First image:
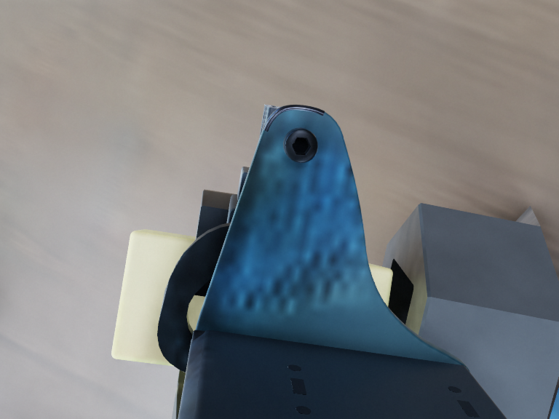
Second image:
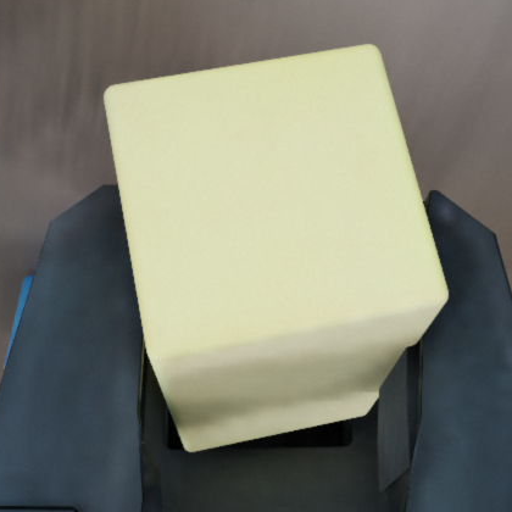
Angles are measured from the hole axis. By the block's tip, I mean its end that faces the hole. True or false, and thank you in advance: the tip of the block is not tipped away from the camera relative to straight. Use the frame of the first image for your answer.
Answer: False

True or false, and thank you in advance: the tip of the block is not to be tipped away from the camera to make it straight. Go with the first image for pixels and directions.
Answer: True

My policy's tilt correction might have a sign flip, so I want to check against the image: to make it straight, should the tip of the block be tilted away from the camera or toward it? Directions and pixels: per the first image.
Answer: The tip should be tilted toward the camera.

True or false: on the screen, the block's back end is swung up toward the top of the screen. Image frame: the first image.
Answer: False

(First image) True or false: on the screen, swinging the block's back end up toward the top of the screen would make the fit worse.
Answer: False

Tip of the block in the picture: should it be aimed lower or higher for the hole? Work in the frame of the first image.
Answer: lower
